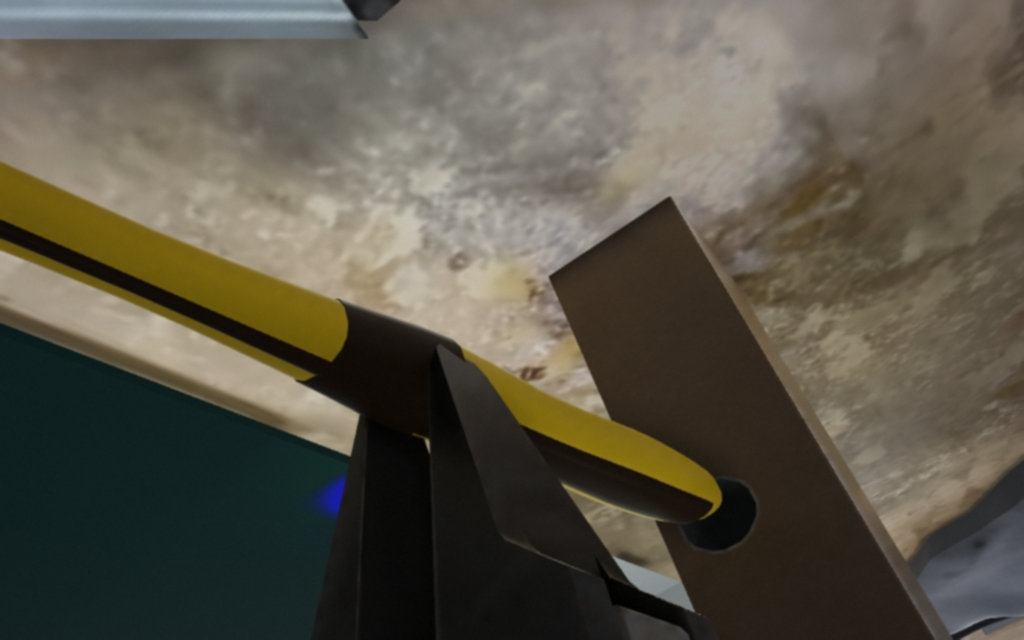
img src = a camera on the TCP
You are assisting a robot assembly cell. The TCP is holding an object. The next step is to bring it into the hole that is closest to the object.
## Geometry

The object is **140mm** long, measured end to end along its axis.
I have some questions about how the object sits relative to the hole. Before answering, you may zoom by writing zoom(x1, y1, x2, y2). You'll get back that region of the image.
zoom(560, 360, 840, 640)
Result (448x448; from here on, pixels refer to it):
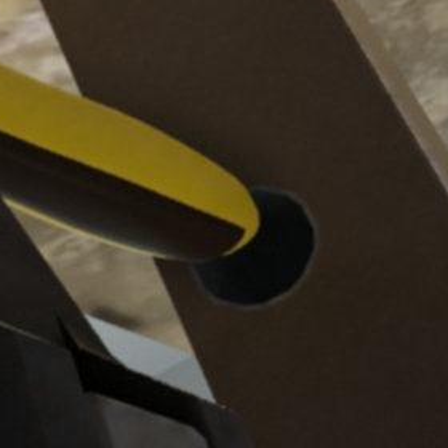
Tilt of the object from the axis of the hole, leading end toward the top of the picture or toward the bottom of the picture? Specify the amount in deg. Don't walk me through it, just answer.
1° up
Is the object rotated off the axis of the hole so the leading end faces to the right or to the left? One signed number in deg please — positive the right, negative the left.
7
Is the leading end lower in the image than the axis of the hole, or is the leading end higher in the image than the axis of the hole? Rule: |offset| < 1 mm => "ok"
ok
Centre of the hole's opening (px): (252, 247)
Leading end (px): (237, 231)
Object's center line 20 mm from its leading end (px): (132, 187)
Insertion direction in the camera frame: [0.52, 0.40, 0.76]
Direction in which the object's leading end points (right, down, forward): [0.62, 0.34, 0.70]
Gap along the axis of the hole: 5.4 mm
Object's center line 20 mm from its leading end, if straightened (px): (158, 176)
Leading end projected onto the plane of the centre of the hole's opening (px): (255, 244)
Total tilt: 8°
